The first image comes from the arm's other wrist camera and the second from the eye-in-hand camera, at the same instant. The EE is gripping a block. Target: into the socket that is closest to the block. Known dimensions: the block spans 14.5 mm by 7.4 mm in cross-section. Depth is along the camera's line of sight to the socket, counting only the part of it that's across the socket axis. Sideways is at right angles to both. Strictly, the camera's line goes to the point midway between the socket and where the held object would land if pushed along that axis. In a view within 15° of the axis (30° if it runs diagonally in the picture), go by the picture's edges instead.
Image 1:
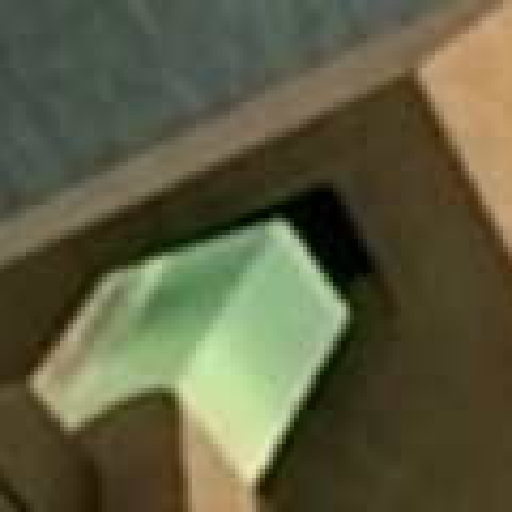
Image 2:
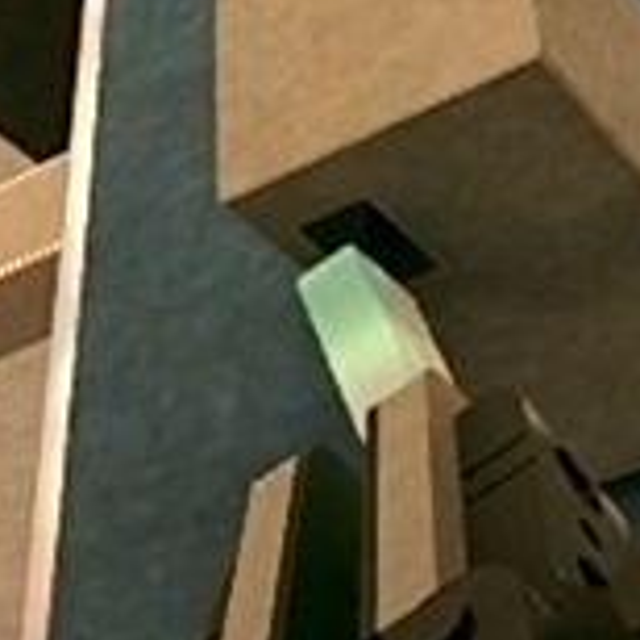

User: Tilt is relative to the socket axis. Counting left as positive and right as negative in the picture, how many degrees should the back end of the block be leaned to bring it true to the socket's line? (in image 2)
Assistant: 16°
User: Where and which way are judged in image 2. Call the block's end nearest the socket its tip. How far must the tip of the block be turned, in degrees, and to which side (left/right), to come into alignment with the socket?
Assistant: 16 degrees, right
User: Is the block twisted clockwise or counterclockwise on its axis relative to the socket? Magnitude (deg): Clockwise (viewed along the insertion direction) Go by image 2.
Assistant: Clockwise, 3 deg
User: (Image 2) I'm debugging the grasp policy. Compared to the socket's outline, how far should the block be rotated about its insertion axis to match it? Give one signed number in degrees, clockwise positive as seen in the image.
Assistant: -3°
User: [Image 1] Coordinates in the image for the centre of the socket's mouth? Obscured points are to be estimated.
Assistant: x=263, y=289
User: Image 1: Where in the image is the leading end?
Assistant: x=226, y=292
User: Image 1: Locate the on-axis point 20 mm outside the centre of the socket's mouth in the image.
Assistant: x=93, y=430
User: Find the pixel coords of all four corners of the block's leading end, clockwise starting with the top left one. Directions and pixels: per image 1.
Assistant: x=106, y=272, x=284, y=214, x=353, y=313, x=173, y=363
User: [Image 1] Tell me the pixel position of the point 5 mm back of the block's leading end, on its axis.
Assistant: x=191, y=347
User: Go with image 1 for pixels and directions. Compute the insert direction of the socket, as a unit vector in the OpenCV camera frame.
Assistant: [0.45, -0.24, 0.86]
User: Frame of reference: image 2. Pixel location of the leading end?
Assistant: x=354, y=287
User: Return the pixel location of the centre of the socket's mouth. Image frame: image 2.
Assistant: x=369, y=248
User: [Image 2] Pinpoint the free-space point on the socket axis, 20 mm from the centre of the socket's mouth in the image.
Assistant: x=383, y=406
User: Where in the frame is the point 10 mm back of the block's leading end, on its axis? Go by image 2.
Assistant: x=386, y=359
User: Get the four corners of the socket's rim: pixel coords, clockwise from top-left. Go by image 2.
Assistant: x=294, y=228, x=364, y=197, x=442, y=267, x=374, y=295
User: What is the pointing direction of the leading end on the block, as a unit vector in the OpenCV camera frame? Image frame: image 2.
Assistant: [-0.31, -0.68, 0.67]
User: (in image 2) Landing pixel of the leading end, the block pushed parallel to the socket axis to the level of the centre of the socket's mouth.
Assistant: x=351, y=248
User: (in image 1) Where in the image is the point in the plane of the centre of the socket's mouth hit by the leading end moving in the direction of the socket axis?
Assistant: x=266, y=259
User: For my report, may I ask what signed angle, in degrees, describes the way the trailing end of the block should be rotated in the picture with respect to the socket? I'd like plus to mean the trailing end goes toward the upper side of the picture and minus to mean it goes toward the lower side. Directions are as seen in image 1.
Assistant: +13°
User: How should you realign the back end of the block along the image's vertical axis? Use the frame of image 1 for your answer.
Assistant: Tilt it up
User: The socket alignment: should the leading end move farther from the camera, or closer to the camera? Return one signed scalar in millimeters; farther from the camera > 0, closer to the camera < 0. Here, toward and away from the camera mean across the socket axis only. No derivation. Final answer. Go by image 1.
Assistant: 1.6
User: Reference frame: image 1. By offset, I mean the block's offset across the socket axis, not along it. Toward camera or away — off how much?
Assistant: 1.6 mm toward the camera.
